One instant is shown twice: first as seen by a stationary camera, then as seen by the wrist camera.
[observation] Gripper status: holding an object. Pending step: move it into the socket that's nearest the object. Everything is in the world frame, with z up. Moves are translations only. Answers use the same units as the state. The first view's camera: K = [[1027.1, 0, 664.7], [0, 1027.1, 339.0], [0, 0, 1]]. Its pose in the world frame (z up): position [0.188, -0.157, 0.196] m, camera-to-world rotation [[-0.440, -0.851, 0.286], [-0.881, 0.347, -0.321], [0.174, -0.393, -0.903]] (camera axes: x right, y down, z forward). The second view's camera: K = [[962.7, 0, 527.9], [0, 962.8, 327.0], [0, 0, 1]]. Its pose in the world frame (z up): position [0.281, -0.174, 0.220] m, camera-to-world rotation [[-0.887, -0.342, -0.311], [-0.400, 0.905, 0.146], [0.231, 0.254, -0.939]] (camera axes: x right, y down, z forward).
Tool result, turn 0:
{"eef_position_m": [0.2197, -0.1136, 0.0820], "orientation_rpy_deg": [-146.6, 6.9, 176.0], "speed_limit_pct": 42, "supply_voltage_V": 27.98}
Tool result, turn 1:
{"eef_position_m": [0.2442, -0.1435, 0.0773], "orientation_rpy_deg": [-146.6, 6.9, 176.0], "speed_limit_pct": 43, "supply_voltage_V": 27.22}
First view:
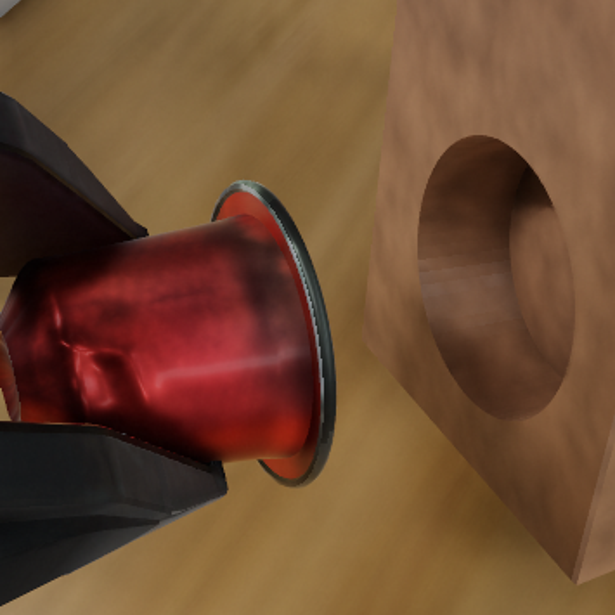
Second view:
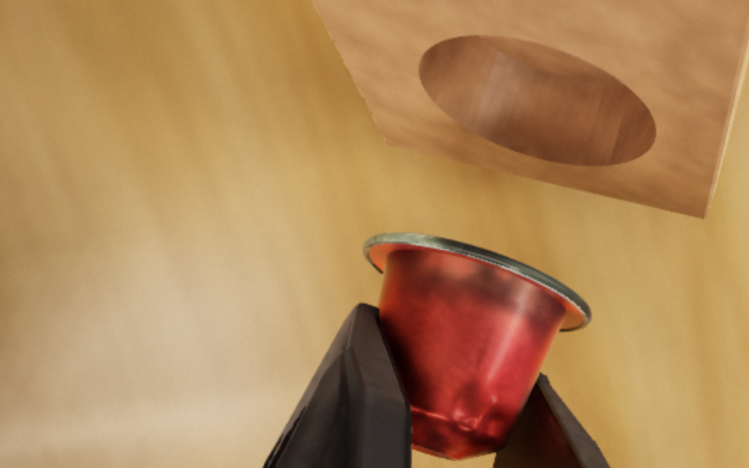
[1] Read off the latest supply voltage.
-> 27.22 V

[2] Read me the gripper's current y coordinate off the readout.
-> -0.1435

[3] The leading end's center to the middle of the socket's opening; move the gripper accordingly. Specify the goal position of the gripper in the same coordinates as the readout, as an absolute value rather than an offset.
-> [0.2449, -0.1716, 0.0700]
